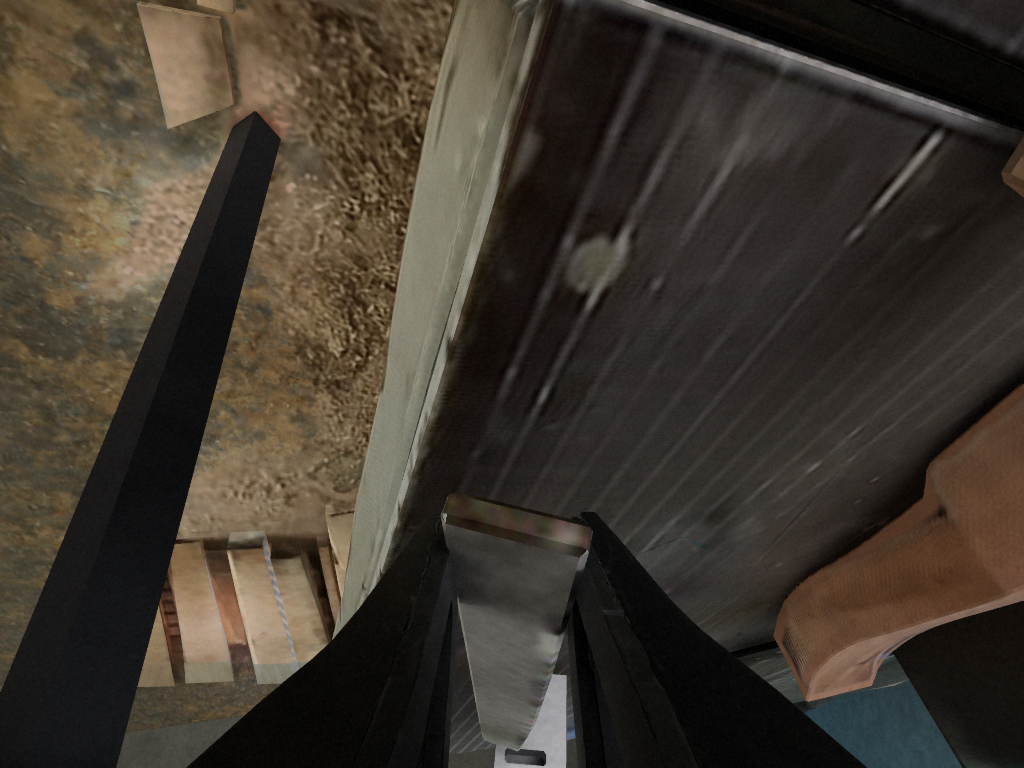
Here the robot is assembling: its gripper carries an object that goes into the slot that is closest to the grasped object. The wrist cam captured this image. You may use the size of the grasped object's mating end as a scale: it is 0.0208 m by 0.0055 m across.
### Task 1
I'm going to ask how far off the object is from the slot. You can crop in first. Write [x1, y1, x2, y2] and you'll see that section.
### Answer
[430, 628, 570, 768]
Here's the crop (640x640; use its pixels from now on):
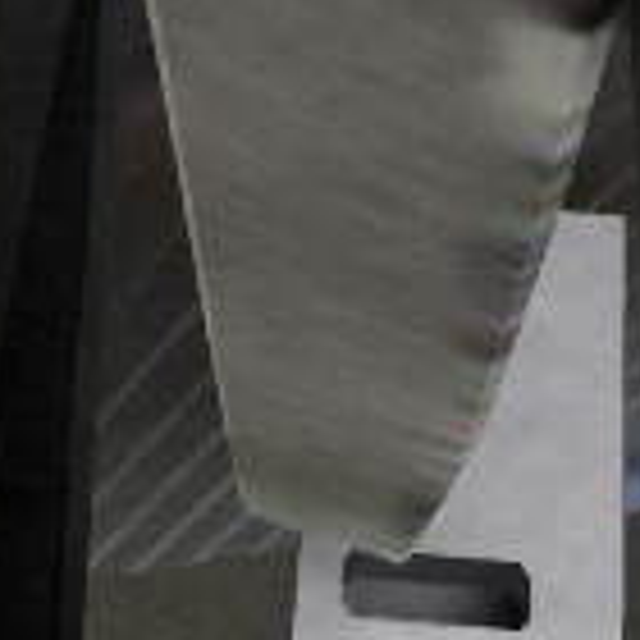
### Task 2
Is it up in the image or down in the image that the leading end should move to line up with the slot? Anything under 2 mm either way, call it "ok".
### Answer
down
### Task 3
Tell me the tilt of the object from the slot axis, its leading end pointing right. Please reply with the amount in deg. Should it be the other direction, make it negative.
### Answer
-1
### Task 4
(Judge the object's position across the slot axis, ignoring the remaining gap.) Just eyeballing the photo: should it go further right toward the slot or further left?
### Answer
It should go further right.
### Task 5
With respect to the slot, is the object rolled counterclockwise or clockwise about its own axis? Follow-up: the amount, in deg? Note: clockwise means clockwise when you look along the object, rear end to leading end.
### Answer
clockwise, 11 degrees
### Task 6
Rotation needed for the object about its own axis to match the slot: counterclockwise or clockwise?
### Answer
counterclockwise
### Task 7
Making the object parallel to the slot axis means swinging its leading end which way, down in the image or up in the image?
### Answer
down
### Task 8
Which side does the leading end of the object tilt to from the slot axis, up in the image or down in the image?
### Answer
up
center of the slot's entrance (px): (436, 588)
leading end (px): (327, 515)
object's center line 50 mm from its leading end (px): (329, 462)
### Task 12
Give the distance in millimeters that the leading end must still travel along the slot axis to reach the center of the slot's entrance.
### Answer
Unclear from nearly end-on: probably 0 to 25 mm. A side view would settle it.
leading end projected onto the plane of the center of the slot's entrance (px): (327, 517)
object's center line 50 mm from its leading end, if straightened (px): (322, 427)
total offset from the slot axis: 14.5 mm
